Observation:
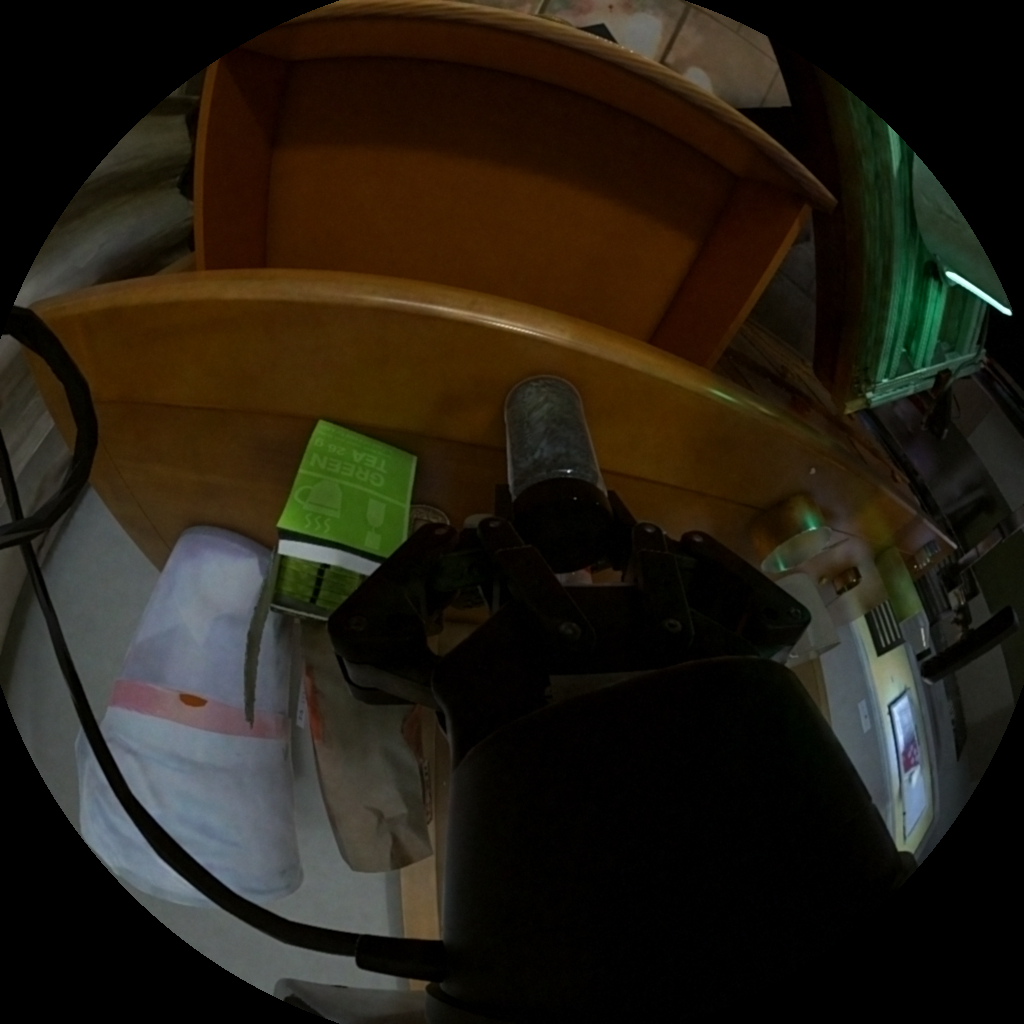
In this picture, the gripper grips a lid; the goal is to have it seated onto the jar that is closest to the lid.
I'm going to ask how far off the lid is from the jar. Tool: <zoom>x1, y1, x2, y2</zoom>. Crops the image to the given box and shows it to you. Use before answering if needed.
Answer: <zoom>510, 440, 690, 620</zoom>
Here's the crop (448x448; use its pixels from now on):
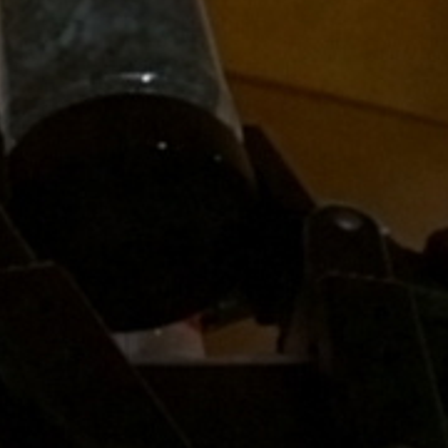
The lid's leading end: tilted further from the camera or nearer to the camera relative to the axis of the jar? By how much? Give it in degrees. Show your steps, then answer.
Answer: Leading end at (123, 196)
10 mm back along its center line: (130, 237)
If it were straight, that would be at (130, 244)
The difference has a component of 6.4 px nearer to the camera
At about 3.25 px/mm, that's 6.4 / 3.25 = 2.0 mm
Its back end leans asin(2.0 / 10) = 12° that way, so its leading end points further from the camera
=> Further, 12°
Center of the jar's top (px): (120, 166)
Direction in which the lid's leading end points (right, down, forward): [-0.01, -0.67, 0.75]
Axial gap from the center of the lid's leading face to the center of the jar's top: 6.7 mm
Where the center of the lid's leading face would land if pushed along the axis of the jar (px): (119, 165)
